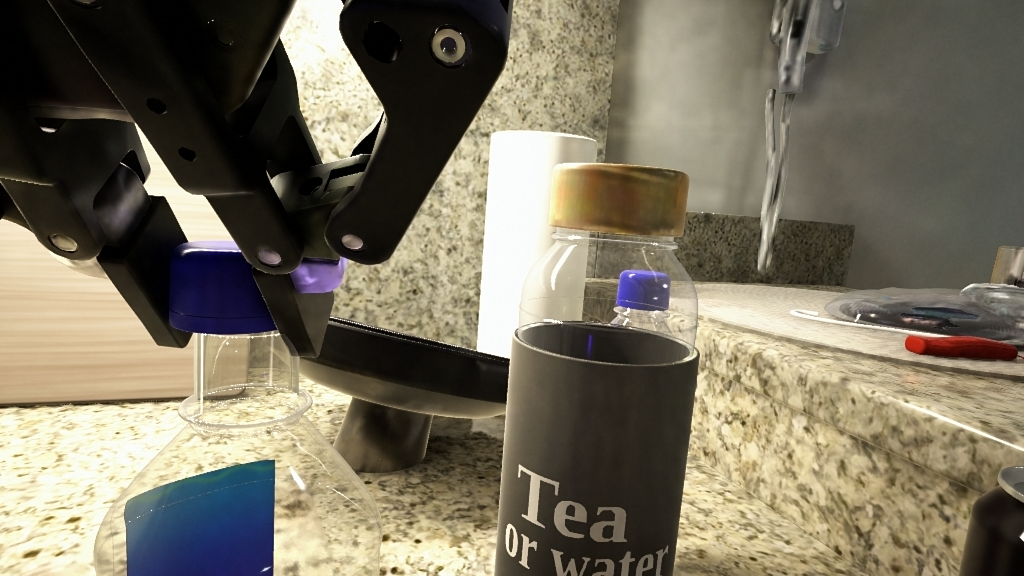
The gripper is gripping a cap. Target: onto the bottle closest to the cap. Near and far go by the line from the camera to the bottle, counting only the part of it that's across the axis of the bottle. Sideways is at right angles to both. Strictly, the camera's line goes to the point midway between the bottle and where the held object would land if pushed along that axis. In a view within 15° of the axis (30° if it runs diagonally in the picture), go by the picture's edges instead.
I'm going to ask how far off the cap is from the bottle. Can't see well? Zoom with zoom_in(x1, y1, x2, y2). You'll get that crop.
zoom_in(130, 160, 370, 400)
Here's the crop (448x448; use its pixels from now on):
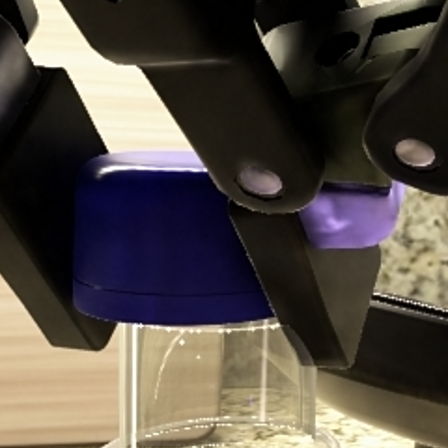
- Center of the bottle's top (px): (221, 310)
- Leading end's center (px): (197, 300)
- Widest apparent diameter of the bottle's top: 201 px
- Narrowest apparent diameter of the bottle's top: 40 px
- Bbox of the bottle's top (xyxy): [117, 292, 318, 332]
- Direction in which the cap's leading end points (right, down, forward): [-0.07, 0.99, 0.15]
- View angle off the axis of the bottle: 77°
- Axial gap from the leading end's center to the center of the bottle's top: 1.0 mm
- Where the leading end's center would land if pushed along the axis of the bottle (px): (197, 307)
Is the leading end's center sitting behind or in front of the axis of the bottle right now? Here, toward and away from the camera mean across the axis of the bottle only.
Behind
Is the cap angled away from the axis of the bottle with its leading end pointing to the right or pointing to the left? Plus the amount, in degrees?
0°
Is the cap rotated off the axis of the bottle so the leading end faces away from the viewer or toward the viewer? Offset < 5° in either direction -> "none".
none
